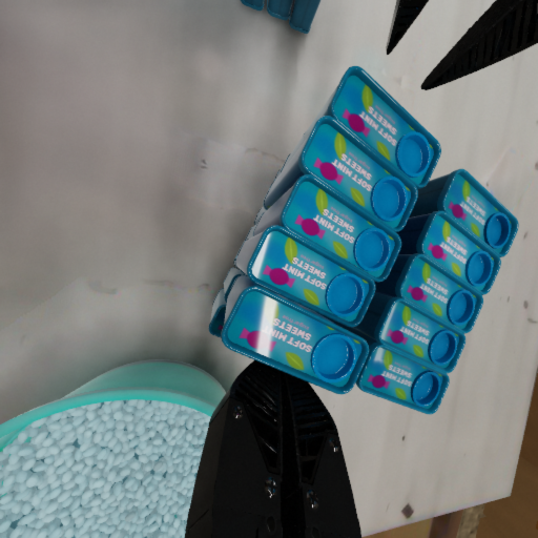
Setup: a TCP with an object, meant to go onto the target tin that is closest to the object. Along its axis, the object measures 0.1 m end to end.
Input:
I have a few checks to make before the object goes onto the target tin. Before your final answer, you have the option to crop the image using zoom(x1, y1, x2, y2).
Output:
zoom(170, 250, 310, 390)
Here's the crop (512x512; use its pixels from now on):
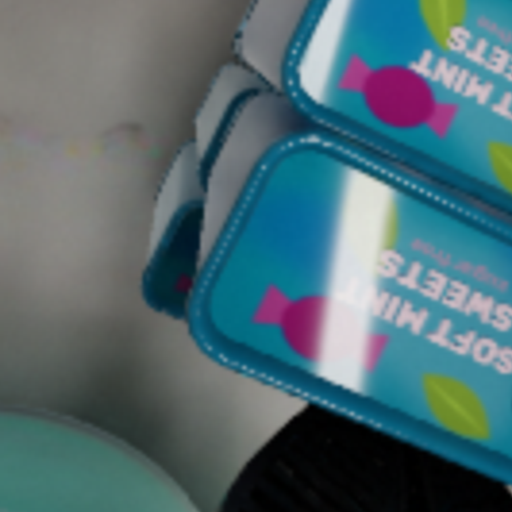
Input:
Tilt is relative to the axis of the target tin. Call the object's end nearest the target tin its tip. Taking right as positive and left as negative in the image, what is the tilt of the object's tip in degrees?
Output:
2.2°
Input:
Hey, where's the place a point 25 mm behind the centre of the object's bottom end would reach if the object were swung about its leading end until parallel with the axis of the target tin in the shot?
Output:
x=378, y=224
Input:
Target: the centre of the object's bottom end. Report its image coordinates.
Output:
x=356, y=198
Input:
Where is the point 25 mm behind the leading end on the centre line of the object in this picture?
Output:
x=374, y=219
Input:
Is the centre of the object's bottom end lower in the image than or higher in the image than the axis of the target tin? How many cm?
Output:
0.00 cm
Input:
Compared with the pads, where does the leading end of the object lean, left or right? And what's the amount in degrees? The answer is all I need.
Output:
1.2° left
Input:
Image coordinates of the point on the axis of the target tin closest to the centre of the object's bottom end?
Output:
x=348, y=199
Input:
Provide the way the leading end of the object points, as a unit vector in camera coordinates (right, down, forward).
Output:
[-0.19, -0.03, 0.98]
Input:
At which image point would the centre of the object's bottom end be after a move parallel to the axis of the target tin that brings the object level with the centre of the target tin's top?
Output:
x=349, y=189
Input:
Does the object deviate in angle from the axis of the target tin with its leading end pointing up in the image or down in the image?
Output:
down
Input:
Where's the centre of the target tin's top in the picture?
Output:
x=341, y=190
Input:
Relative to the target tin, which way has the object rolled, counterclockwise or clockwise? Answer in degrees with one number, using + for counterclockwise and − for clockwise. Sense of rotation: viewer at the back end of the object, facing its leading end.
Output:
-1.3
